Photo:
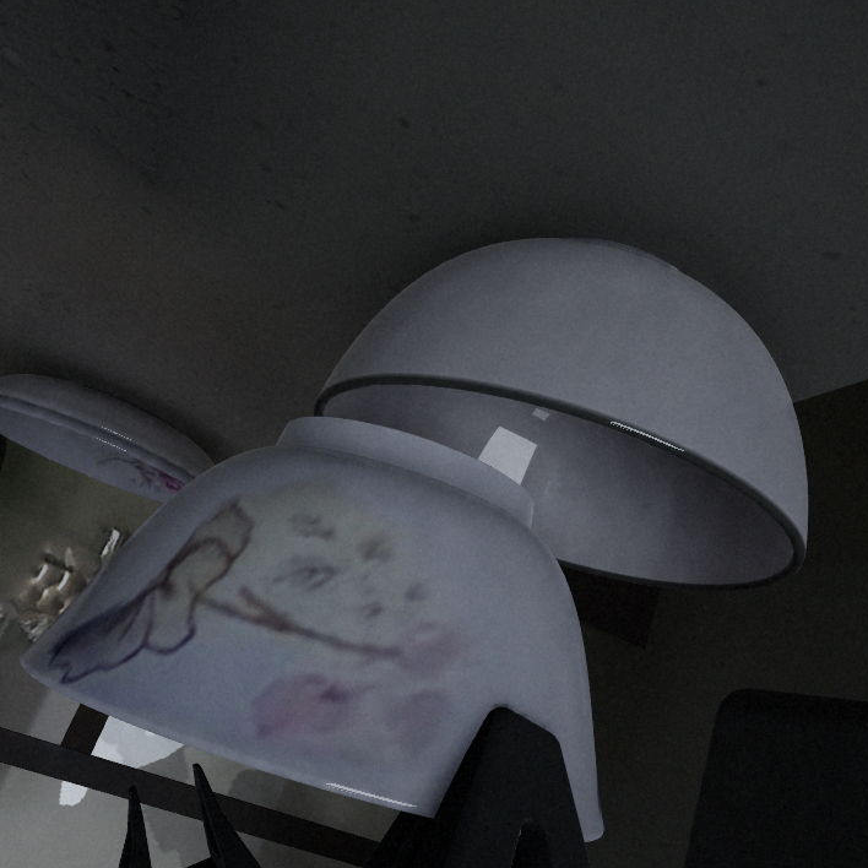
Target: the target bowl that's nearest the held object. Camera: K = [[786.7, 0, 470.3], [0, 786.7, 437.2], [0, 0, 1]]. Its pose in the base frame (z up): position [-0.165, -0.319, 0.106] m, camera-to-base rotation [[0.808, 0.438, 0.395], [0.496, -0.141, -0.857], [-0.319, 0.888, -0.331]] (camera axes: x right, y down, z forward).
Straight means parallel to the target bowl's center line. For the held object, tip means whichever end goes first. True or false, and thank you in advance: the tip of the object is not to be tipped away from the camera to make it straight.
False

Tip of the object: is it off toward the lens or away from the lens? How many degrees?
Toward the lens, 2°

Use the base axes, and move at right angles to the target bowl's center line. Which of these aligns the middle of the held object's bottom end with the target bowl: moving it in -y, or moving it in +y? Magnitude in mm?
+y, 11.9 mm

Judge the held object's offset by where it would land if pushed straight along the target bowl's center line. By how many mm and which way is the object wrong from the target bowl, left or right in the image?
30.7 mm left

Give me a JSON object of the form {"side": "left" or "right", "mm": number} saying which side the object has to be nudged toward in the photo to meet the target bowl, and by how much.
{"side": "right", "mm": 30.7}

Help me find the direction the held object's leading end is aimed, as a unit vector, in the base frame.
[-0.05, 0.01, -1.00]

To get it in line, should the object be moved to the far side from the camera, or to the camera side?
To the far side from the camera, 1.9 mm.

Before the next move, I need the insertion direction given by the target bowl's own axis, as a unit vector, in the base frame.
[0.00, 0.00, -1.00]

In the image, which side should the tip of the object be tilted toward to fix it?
Right

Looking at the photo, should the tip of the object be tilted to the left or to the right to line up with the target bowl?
To the right.

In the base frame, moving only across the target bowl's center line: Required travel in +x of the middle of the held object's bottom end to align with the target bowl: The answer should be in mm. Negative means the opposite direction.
28.3
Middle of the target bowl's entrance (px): (542, 504)
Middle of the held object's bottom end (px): (410, 469)
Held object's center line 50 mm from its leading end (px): (335, 695)
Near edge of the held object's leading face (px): (410, 431)
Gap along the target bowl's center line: 3.0 mm
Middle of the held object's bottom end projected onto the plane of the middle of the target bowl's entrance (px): (414, 457)
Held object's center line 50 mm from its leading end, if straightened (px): (325, 692)
